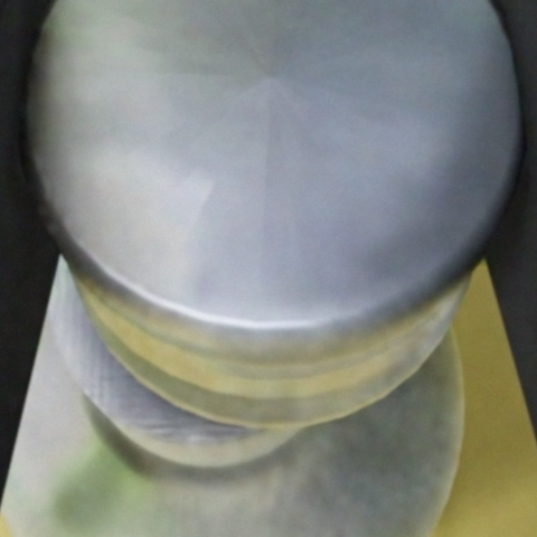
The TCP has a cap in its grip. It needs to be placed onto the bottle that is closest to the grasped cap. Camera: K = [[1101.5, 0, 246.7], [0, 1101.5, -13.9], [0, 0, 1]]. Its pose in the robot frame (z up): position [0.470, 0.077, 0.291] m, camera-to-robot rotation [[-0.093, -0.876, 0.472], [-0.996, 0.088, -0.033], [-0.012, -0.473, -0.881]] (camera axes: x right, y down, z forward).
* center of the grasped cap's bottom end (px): (270, 221)
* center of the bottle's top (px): (201, 277)
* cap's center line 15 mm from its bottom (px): (270, 134)
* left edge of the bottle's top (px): (46, 277)
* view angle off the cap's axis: 21 deg
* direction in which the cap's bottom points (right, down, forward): [0.01, 0.54, 0.84]
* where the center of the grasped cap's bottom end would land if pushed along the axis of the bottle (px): (268, 280)

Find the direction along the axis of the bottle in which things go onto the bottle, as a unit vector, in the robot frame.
[0.00, 0.00, -1.00]

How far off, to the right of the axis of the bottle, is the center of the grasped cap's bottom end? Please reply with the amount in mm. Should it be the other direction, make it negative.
5.9

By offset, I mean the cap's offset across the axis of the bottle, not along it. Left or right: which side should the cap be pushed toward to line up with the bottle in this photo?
left

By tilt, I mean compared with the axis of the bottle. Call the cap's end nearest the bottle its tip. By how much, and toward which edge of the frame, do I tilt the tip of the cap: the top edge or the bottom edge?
4° toward the top edge

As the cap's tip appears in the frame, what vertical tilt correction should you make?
Tip tilted up

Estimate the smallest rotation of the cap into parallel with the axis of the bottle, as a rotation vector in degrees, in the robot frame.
[0, -4, 0]

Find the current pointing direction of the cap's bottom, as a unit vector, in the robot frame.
[-0.08, 0.00, -1.00]

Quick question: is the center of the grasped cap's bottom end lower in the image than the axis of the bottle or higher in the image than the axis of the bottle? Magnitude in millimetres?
0.4 mm lower

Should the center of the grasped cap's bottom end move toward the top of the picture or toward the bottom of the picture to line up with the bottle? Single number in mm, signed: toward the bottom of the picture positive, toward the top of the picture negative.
-0.4

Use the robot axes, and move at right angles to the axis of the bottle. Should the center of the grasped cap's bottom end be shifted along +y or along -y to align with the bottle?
+y
